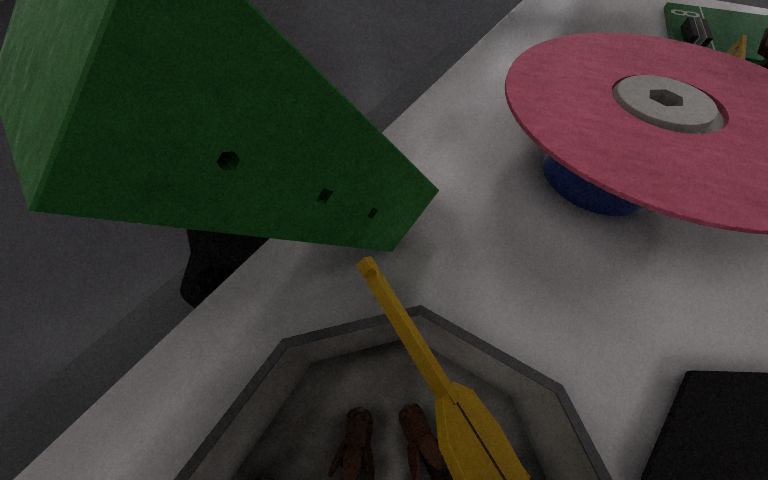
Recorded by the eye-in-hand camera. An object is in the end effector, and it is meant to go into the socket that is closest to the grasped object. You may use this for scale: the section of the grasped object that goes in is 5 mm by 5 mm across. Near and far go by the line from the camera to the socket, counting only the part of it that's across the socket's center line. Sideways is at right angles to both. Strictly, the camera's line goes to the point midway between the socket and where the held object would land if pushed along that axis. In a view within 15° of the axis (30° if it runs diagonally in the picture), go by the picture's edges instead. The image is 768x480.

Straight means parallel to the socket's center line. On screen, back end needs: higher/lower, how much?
Higher, 13°

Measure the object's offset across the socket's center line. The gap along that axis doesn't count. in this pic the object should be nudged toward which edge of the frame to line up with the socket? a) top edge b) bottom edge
a

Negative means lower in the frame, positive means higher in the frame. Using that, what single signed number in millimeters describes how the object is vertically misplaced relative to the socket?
-7 mm

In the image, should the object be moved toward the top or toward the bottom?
Top

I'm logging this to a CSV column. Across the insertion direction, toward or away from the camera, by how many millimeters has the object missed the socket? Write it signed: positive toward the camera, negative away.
-10

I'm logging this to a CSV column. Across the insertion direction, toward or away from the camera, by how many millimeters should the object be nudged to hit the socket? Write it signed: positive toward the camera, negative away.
10
